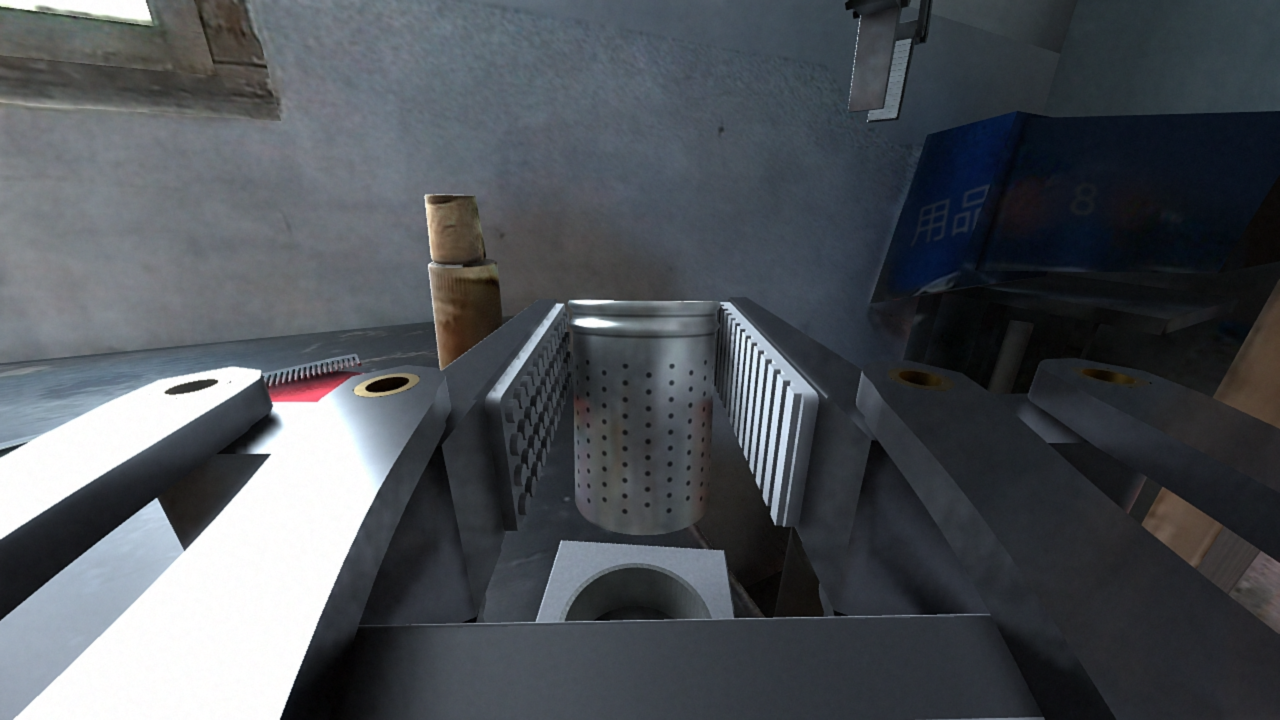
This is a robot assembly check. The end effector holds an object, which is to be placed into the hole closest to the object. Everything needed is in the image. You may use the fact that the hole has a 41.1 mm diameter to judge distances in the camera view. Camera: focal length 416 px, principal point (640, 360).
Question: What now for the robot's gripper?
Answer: Tilt the object's back end 14° towards the camera, pivoting on its lower end. Move the object 9 mm towards the camera. Then push it straight in.
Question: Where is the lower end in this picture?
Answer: (642, 502)
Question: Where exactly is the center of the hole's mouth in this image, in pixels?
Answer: (635, 627)
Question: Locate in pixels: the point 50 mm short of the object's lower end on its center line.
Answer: (644, 316)
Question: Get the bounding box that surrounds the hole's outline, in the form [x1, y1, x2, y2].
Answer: [562, 567, 709, 711]
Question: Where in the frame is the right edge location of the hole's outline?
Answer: (708, 629)
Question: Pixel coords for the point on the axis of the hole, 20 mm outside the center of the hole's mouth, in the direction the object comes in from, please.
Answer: (636, 576)
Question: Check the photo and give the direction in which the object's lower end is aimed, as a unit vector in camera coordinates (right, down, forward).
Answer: [-0.01, 0.99, 0.14]
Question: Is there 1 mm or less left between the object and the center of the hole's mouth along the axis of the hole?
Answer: No
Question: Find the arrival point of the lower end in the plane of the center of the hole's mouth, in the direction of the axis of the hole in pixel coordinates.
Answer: (640, 599)
